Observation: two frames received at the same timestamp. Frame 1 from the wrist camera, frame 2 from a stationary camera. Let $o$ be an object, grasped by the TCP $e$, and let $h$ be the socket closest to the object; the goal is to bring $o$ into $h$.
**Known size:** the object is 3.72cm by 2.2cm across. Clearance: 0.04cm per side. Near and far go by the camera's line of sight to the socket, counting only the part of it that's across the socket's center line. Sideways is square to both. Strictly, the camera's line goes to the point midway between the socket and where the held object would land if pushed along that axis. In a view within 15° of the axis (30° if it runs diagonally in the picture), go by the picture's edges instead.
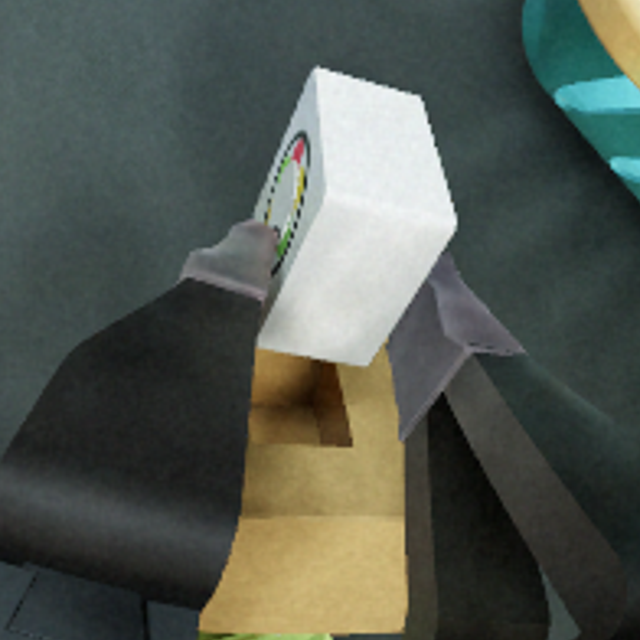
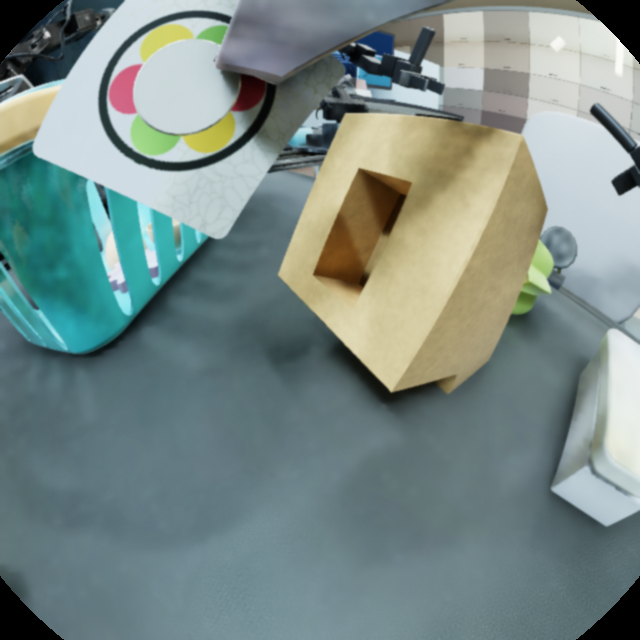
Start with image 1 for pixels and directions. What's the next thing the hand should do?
Swing the object's tail end 11° left and 12° to the far side, pivoting on its leading end. Shift the object 3 mm right and 12 mm to the far side. Then slide it straight in.
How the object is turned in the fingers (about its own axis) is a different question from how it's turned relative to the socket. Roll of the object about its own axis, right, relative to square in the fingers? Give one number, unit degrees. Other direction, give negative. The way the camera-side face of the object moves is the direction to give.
5
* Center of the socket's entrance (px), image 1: (294, 388)
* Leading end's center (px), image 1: (305, 286)
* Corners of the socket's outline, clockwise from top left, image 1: (241, 335), (330, 342), (355, 447), (249, 442)
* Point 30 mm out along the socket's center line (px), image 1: (319, 282)
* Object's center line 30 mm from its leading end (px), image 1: (363, 170)
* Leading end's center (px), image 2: (268, 148)
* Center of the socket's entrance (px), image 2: (356, 233)
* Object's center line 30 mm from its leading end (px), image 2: (137, 73)
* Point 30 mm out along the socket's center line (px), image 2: (263, 202)
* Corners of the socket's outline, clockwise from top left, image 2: (358, 167), (413, 182), (353, 310), (311, 274)
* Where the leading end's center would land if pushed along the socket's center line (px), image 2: (385, 203)
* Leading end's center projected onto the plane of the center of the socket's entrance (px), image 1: (274, 419)
